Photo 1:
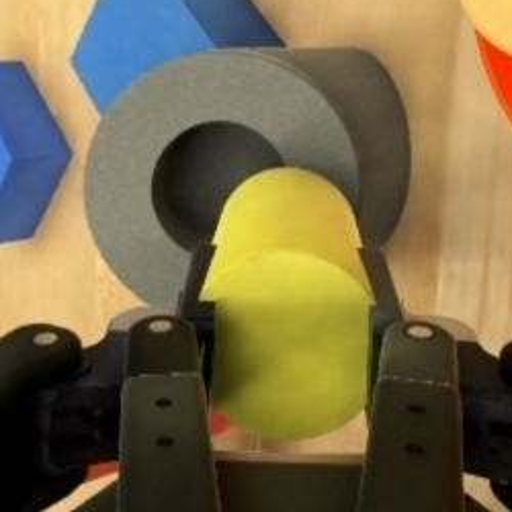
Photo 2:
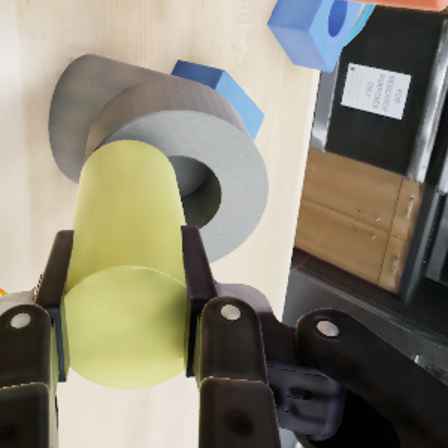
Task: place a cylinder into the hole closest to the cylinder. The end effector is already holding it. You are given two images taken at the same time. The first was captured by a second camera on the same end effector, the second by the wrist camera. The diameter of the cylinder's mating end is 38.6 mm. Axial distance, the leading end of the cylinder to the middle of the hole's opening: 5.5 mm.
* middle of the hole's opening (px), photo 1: [220, 191]
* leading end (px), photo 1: [287, 235]
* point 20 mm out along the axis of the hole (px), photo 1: [214, 205]
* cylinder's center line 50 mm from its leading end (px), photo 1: [287, 300]
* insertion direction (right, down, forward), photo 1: [0.07, -0.10, 0.99]
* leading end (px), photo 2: [128, 183]
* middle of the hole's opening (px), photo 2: [174, 197]
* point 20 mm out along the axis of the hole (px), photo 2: [179, 227]
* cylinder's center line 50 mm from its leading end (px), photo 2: [128, 266]
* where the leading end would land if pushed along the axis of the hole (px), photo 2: [128, 176]
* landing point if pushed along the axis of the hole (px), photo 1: [287, 230]
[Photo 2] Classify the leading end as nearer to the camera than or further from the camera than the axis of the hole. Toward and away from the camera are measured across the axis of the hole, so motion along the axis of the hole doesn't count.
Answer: nearer
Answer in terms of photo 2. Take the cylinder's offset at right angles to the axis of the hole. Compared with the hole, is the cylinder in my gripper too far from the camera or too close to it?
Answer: It's too close to the camera.
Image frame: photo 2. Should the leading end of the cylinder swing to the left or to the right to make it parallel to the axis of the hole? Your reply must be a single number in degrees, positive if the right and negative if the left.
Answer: 0.0
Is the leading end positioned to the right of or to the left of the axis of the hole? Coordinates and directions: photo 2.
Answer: left
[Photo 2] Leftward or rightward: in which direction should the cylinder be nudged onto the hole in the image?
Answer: Rightward
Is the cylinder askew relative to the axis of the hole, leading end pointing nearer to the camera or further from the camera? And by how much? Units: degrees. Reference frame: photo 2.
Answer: further, 2.9°
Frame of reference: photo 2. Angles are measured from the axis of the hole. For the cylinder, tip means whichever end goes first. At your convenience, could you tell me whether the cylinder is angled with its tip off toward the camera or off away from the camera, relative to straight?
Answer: Away
